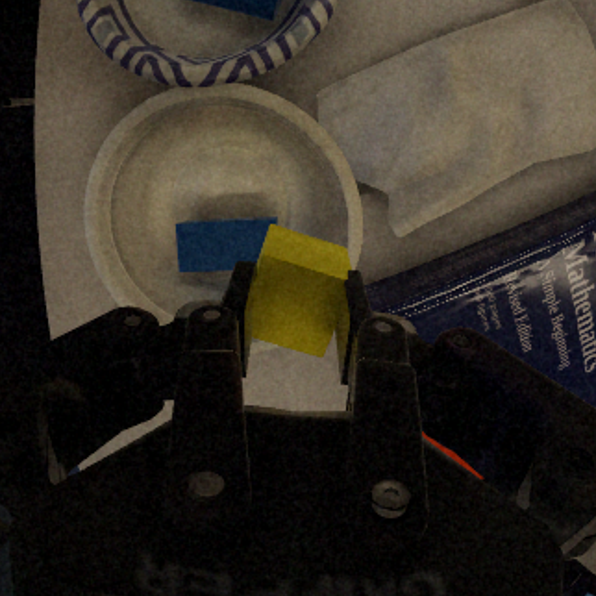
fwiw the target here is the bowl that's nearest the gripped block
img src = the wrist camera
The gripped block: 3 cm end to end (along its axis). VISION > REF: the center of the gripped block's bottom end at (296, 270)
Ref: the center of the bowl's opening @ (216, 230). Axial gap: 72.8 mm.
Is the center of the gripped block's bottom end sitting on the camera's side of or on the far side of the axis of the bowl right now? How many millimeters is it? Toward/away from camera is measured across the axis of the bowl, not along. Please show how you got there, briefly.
Leading end at (296, 270), bowl at (216, 230)
Gap along the axis ≈ 72.8 mm
Pushed straight in, it lands at (296, 219)
Its miss has a component of 34.3 px towards the camera
Scale that way ≈ 1.82 px/mm
Offset = 34.3 / 1.82 = 18.8 mm
Answer: camera's side, 18.8 mm
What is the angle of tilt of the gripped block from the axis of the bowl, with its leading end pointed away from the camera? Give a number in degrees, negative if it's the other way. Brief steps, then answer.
If it were straight, the gripped block would be seen about 22° from end-on
It's seen about 24° from end-on
Its back end leans 24 - 22 = 2° away from the camera, so its leading end points towards the camera
Answer: -2
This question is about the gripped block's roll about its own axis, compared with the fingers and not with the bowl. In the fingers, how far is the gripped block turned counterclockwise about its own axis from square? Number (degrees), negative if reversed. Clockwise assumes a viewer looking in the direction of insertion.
-15
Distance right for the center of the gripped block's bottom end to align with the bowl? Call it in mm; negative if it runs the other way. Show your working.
Leading end at (296, 270), bowl at (216, 230)
Gap along the axis ≈ 72.8 mm
Pushed straight in, it lands at (296, 219)
Its miss has a component of 73.0 px right
Scale that way ≈ 1.9 px/mm
Offset = 73.0 / 1.9 = 38.4 mm
Answer: -38.4
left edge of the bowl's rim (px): (97, 193)
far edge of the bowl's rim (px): (188, 339)
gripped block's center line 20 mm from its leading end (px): (295, 294)
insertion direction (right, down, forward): [0.01, -0.25, 0.97]
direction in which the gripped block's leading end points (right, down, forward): [0.02, -0.29, 0.96]
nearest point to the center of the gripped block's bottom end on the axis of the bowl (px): (186, 284)
